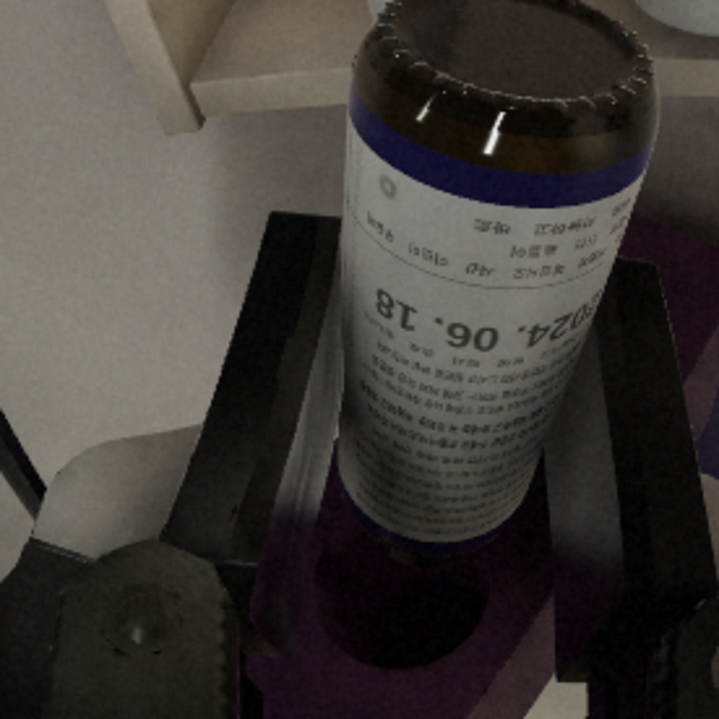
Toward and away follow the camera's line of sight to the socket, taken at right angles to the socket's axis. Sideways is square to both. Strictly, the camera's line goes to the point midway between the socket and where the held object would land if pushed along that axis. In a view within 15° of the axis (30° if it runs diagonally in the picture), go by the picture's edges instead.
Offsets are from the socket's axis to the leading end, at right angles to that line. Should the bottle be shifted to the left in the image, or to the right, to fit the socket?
It should be shifted to the left.
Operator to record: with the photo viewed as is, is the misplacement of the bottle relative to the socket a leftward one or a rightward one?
Rightward
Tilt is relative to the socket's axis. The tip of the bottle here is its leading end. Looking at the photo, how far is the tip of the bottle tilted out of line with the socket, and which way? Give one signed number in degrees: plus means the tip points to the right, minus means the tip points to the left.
-15°
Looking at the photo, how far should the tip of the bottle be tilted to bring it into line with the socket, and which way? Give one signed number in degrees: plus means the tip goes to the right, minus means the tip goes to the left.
15°
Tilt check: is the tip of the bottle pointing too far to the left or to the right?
left
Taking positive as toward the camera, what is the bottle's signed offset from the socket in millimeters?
-6.7 mm
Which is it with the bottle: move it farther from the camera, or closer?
Move it closer to the camera, 6.7 mm.
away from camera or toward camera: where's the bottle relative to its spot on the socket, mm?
away from camera, 6.7 mm
